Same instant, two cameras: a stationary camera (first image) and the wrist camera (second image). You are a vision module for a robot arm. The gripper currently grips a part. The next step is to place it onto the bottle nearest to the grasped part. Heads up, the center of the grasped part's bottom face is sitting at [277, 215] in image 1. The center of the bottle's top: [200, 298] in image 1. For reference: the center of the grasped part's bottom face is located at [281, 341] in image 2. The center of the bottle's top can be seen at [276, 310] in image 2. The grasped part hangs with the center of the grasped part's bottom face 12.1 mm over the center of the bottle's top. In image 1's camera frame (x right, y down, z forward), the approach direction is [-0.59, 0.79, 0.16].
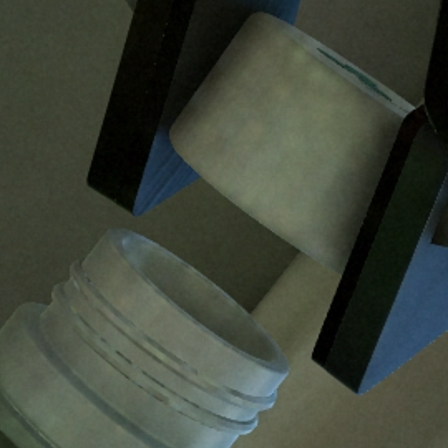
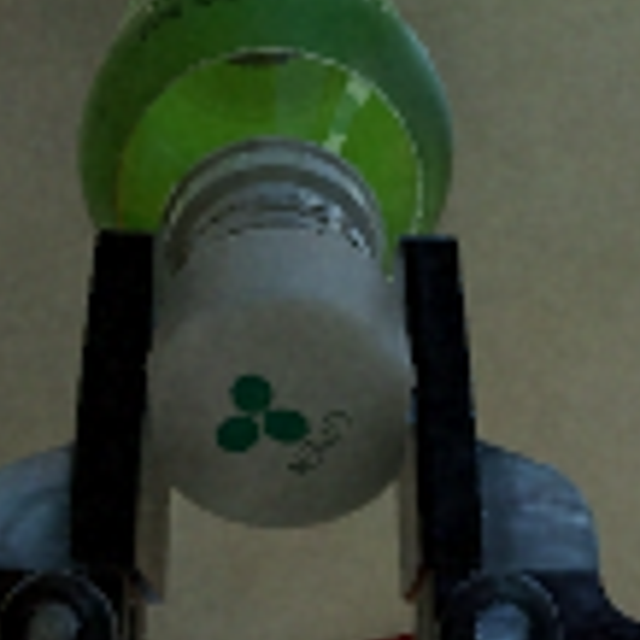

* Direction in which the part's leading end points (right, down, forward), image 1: [-0.56, 0.82, 0.13]
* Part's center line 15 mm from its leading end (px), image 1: [356, 102]
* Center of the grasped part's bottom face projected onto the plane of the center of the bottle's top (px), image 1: [209, 301]
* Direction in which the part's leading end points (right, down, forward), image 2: [-0.06, -0.43, 0.90]
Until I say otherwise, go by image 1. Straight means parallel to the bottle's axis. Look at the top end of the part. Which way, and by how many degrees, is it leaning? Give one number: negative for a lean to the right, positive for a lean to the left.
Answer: +3°
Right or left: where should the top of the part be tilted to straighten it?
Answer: right
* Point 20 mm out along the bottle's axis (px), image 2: [282, 393]
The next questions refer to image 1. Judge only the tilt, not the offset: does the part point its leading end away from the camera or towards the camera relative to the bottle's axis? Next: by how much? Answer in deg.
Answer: Towards, 1 deg
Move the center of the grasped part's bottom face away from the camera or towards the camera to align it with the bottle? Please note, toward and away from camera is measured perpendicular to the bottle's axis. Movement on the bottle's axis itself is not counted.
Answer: Towards
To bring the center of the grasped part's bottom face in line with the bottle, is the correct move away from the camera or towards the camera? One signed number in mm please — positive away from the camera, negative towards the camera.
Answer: -2.0
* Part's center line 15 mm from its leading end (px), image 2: [278, 410]
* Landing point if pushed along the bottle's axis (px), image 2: [278, 294]
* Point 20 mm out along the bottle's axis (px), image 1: [312, 154]
